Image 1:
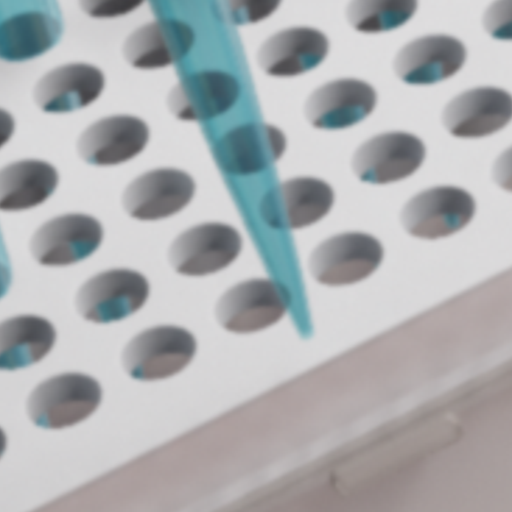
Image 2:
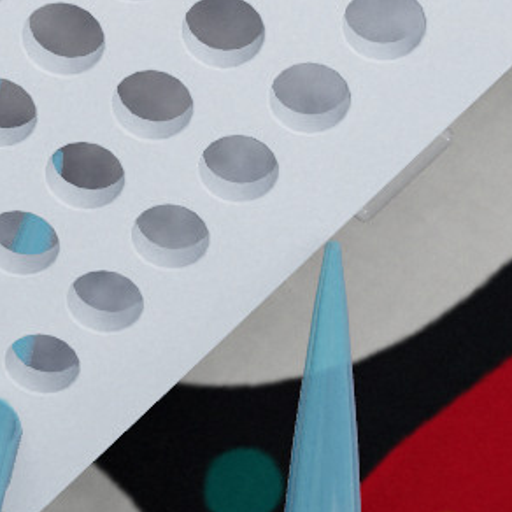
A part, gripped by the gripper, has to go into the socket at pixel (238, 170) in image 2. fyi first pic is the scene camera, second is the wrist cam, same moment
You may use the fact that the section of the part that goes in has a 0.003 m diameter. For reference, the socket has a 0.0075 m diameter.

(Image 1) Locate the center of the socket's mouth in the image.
(251, 304)

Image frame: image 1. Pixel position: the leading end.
(307, 334)

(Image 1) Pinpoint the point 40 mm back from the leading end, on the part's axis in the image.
(206, 53)

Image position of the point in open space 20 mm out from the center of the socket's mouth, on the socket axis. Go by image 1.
(209, 155)

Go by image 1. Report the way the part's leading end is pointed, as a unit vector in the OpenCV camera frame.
[0.23, 0.70, 0.68]

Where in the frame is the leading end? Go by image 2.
(332, 246)

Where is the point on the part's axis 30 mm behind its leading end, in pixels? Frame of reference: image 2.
(323, 480)

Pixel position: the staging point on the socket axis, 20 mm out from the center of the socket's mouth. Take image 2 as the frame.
(221, 291)

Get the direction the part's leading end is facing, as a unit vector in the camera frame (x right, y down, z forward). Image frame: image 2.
[0.02, -0.55, 0.83]

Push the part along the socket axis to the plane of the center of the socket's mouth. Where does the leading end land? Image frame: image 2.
(333, 226)

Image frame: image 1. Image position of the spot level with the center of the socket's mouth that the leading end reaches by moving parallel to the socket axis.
(314, 360)

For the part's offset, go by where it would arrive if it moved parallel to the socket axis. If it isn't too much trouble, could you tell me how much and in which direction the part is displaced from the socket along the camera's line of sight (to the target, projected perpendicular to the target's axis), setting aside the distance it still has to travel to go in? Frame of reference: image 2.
5.5 mm away from the camera

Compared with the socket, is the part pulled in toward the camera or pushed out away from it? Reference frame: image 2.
Pushed out

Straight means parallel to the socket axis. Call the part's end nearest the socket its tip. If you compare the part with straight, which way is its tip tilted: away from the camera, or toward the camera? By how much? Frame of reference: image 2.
Toward the camera, 5.6 degrees

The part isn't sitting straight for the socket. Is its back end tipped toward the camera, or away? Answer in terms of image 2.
Away

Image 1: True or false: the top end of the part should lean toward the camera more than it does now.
False
